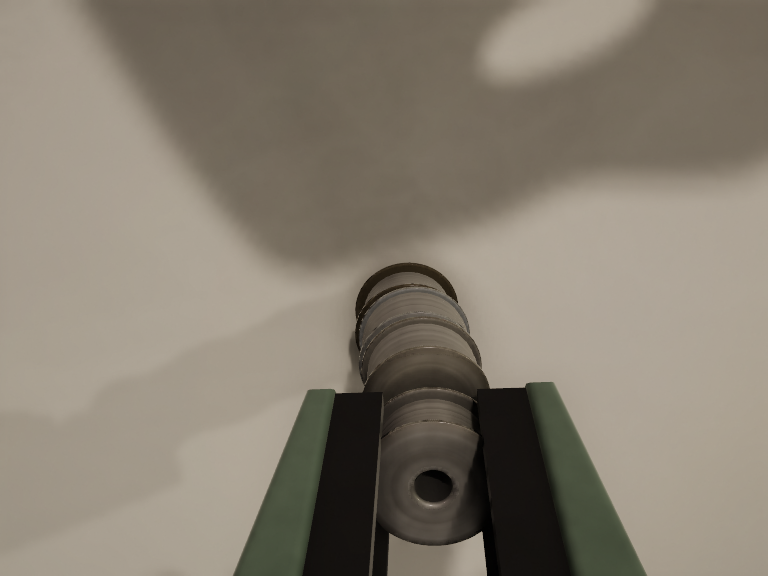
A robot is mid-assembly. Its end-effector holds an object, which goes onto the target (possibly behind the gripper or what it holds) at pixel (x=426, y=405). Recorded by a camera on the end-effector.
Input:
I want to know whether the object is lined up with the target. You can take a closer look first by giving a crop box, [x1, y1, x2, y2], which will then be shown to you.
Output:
[280, 270, 570, 560]
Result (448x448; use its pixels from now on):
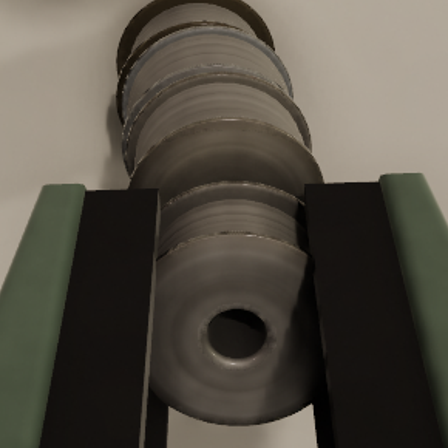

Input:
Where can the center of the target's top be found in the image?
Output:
[226, 208]

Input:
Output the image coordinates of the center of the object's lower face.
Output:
[235, 269]

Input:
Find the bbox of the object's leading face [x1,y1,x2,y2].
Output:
[132, 178, 338, 356]

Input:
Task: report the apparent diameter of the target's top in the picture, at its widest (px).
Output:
201 px

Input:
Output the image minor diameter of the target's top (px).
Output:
165 px

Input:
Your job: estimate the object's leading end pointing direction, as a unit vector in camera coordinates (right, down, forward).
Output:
[0.05, -0.34, 0.94]

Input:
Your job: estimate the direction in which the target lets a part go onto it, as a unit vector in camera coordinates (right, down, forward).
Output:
[-0.03, -0.44, 0.90]

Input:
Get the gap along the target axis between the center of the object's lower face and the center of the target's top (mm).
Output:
6 mm

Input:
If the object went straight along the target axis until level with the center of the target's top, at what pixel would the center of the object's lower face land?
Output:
[230, 237]

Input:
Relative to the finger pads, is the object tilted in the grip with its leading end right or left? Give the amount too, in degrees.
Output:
left, 0.1°

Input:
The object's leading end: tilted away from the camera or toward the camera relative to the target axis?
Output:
away

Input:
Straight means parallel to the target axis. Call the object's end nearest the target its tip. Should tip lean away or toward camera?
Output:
toward

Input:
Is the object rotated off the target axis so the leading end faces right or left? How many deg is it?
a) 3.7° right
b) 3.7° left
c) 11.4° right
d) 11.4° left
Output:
a

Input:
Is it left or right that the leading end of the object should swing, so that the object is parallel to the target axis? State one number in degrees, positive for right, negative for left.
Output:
-3.7

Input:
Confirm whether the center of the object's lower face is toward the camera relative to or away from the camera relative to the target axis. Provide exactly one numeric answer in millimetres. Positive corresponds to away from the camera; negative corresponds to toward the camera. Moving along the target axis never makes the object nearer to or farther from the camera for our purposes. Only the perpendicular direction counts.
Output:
4

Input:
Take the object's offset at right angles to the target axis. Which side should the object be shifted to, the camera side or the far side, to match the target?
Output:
The camera side, 4 mm.
